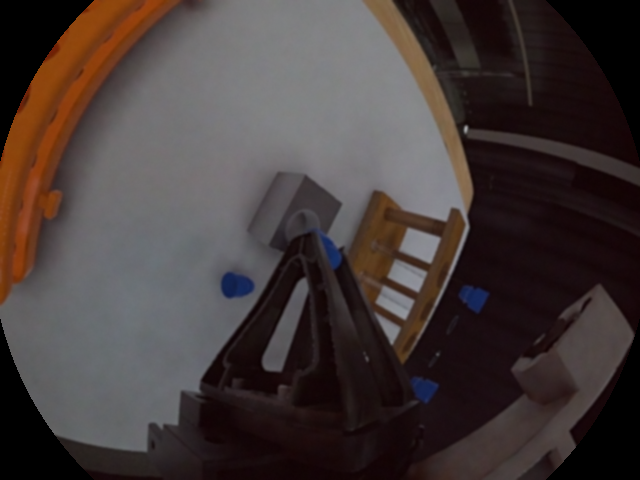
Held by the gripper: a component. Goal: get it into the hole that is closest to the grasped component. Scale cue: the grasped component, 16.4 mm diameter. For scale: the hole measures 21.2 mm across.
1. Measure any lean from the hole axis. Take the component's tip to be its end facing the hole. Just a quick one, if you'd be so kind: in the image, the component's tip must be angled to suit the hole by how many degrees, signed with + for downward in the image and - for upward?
+8.1°

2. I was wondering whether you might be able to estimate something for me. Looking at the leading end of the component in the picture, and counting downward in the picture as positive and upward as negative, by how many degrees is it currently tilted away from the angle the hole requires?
-8.1°

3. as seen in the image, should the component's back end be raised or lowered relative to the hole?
it should be raised.

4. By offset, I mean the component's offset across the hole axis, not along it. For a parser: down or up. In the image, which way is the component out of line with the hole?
down

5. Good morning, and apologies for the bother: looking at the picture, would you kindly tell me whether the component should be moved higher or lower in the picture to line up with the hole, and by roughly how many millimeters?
Higher, by 4.7 mm

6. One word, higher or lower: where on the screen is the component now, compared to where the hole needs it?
lower

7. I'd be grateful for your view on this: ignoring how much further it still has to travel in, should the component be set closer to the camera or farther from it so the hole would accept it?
farther

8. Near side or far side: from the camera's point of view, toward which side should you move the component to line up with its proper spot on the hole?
Far side

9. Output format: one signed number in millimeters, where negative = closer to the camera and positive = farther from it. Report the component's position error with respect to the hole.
-2.9
